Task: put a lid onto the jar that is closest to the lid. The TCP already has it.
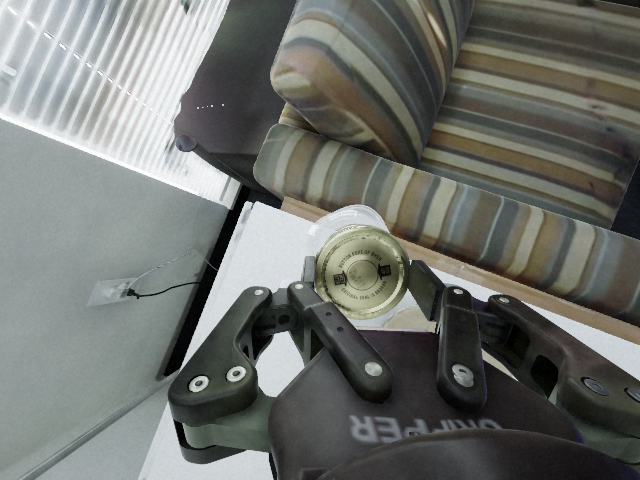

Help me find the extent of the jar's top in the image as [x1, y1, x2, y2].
[312, 211, 385, 284]

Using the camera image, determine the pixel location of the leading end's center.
(359, 270)

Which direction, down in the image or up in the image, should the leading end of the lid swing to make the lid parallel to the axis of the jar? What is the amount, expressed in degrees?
down, 14°

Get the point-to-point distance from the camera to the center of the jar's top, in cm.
19.2 cm

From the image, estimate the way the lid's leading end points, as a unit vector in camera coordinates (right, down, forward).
[-0.01, -0.18, 0.98]

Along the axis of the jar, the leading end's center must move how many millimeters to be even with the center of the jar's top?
Can't tell exactly from nearly end-on: roughly 11 to 32 mm. A side view would help.

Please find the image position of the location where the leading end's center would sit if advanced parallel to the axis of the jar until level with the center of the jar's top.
(359, 269)

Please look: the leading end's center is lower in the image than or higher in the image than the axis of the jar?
lower
